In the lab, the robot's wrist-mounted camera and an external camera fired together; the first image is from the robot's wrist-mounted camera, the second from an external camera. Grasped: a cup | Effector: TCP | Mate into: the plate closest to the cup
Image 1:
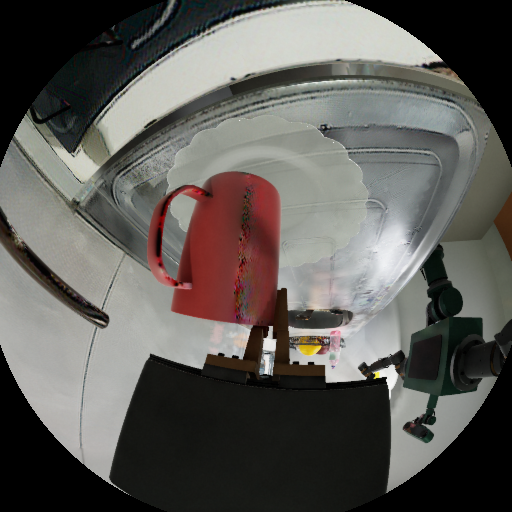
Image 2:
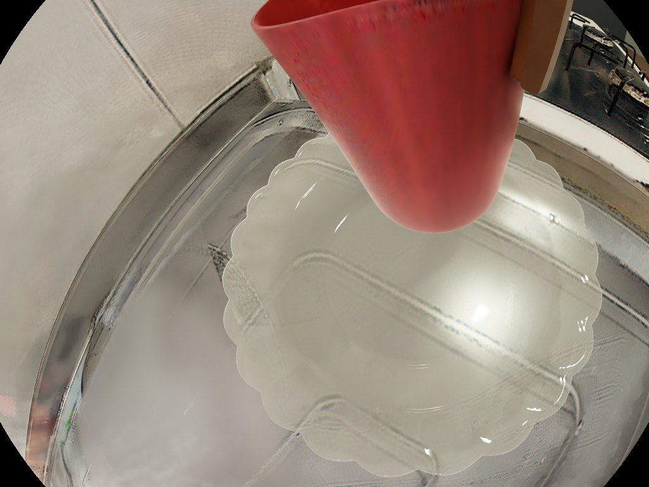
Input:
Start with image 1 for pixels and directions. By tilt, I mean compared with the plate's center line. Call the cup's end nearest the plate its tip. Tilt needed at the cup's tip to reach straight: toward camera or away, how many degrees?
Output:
Away, 11°
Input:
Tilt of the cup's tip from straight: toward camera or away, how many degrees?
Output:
Toward, 11°
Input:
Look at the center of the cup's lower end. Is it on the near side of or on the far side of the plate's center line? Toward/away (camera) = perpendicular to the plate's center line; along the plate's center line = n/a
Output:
near side
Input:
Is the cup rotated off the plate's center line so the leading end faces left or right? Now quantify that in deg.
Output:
2° left
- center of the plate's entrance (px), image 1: (263, 218)
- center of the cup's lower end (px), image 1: (240, 197)
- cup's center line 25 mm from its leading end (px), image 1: (236, 221)
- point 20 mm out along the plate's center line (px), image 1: (262, 233)
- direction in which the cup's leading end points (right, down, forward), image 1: [0.11, -0.94, 0.33]
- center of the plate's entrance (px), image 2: (417, 242)
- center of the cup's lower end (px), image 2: (432, 171)
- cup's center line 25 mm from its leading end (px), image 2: (428, 141)
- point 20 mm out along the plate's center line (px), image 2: (418, 220)
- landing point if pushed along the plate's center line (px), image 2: (431, 179)
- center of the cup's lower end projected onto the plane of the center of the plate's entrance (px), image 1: (241, 192)
